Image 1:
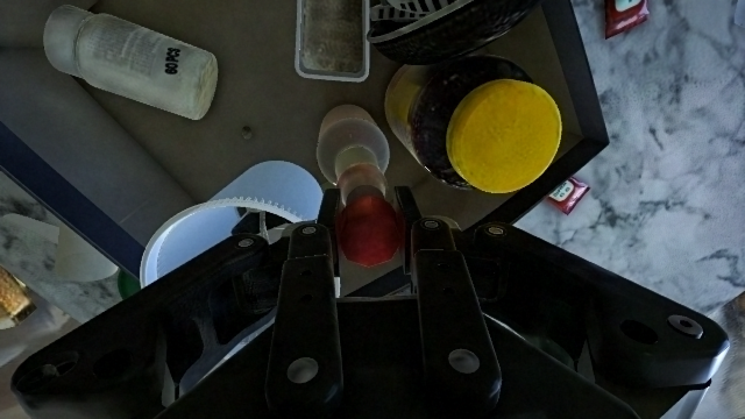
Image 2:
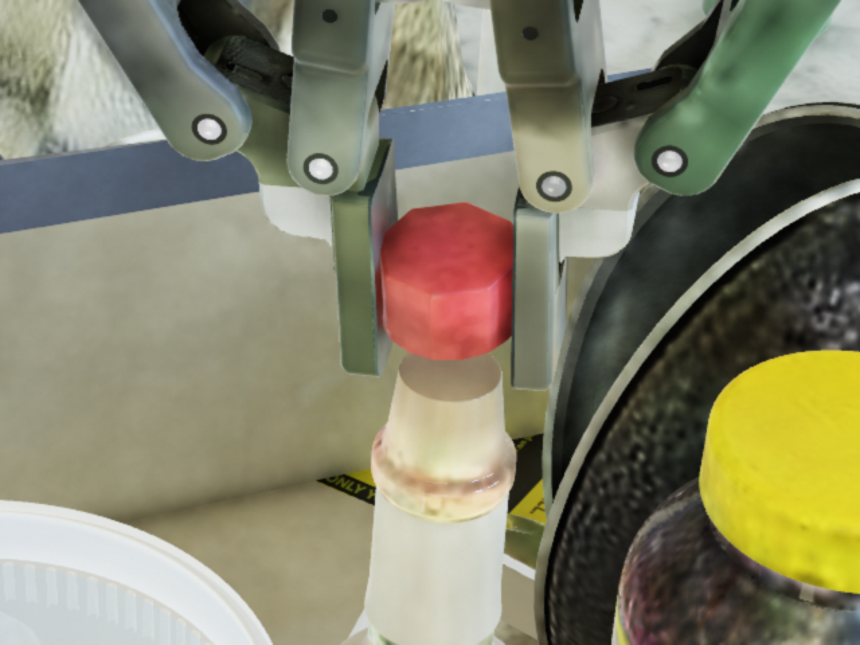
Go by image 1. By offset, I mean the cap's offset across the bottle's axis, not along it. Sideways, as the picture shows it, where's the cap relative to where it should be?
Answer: Too far left

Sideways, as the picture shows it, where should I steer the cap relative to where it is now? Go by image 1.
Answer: Further right

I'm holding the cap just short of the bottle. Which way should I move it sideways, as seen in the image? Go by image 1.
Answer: Right.

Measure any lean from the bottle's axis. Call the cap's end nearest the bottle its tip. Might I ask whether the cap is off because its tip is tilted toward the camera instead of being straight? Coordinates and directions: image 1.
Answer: Yes

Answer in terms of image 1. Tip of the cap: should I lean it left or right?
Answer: Left.

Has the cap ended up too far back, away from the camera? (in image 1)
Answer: Yes

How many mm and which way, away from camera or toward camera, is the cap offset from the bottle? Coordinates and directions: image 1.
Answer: 2.3 mm away from the camera.

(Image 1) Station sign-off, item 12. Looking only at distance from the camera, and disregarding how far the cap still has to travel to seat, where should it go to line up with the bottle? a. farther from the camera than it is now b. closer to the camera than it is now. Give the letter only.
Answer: b
